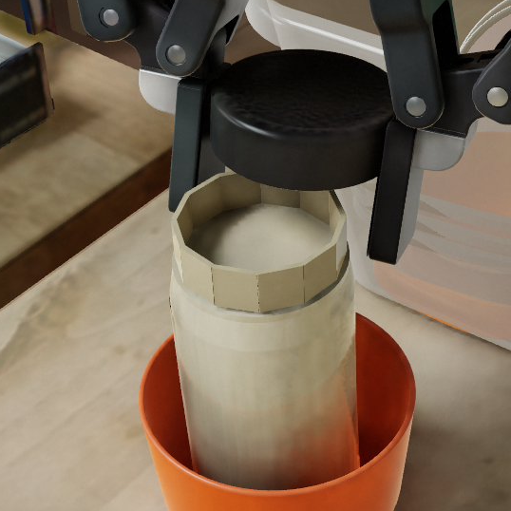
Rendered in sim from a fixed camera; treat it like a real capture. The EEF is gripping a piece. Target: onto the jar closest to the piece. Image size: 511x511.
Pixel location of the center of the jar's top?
[258, 217]

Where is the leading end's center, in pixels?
[304, 142]

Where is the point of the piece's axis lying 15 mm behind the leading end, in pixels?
[308, 90]

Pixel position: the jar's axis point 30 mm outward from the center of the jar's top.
[252, 115]

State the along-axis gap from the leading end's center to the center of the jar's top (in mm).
5 mm

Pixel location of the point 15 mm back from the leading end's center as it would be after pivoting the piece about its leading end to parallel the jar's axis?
[303, 93]

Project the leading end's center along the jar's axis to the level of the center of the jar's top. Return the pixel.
[305, 158]

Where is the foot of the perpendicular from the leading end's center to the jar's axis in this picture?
[257, 200]

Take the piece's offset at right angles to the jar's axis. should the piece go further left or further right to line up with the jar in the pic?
further left

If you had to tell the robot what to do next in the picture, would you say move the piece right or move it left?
I'd say move it left.

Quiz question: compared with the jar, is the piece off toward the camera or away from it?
Away from it

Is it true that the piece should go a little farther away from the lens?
No

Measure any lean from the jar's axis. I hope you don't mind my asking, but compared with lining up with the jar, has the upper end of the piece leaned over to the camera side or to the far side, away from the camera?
Far side

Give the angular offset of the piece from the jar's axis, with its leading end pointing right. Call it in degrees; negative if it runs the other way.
-5

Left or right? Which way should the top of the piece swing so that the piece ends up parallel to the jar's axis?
left
